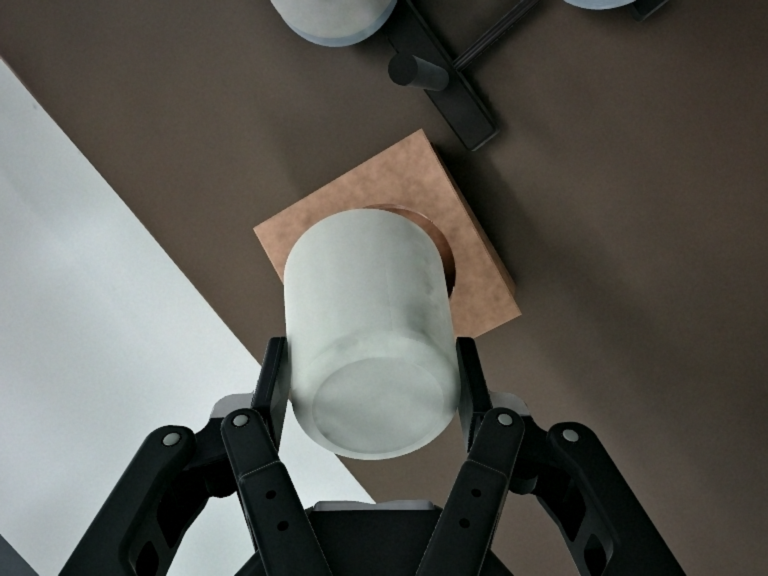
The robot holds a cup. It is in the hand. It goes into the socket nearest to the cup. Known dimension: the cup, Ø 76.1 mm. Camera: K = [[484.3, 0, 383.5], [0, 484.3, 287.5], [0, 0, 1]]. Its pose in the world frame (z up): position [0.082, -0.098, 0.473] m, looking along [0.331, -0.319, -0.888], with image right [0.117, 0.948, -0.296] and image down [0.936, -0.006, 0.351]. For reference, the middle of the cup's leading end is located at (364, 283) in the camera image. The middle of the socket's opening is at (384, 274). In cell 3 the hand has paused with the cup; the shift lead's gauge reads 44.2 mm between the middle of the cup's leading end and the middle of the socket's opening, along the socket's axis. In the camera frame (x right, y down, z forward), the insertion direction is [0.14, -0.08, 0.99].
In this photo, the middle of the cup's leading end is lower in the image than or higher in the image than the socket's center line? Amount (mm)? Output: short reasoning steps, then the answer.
Leading end at (364, 283), socket at (384, 274)
Gap along the axis ≈ 44.2 mm
Pushed straight in, it lands at (378, 277)
Its miss has a component of 2.7 px down in the image
Scale that way ≈ 1.76 px/mm
Offset = 2.7 / 1.76 = 1.5 mm
So: Lower, 1.5 mm

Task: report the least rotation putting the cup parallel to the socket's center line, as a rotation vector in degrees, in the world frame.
[10, -26, 8]

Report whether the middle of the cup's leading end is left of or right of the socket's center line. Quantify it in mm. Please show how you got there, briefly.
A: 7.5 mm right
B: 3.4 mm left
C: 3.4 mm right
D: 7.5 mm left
Leading end at (364, 283), socket at (384, 274)
Gap along the axis ≈ 44.2 mm
Pushed straight in, it lands at (378, 277)
Its miss has a component of 6.0 px left
Scale that way ≈ 1.74 px/mm
Offset = 6.0 / 1.74 = 3.4 mm
So: B

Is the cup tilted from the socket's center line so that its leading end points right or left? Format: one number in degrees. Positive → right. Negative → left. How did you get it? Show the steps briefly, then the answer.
Leading end at (364, 283)
50 mm back along its center line: (371, 347)
If it were straight, that would be at (340, 292)
The difference has a component of 27.4 px right
At about 2.56 px/mm, that's 27.4 / 2.56 = 10.7 mm
Its tail end leans asin(10.7 / 50) = 12° that way, so its leading end points left
So: -12

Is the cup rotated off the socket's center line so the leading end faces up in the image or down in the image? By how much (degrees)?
Up, 26°

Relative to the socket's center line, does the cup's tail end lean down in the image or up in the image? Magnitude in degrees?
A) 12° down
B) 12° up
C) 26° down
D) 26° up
C

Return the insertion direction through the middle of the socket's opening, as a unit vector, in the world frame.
[0.27, -0.18, -0.95]

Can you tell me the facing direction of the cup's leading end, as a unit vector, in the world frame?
[-0.21, -0.35, -0.91]

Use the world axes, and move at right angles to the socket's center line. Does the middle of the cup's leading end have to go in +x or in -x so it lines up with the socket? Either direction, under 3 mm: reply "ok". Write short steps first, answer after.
Move right ≈ 3.4 mm, along [0.08, 0.98, -0.17]
Move down in the image ≈ -1.5 mm, along [0.96, -0.03, 0.28]
x: 3.4 × 0.08 + -1.5 × 0.96 = -1.2 mm
So: ok

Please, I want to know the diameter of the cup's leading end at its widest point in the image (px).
160 px

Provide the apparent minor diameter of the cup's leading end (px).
137 px

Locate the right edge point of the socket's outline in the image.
(455, 275)

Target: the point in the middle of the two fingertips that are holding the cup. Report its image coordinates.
(372, 345)

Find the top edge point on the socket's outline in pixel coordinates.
(384, 203)

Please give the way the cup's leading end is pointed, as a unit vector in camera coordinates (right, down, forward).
[-0.09, -0.51, 0.85]

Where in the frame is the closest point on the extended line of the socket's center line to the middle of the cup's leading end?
(371, 279)
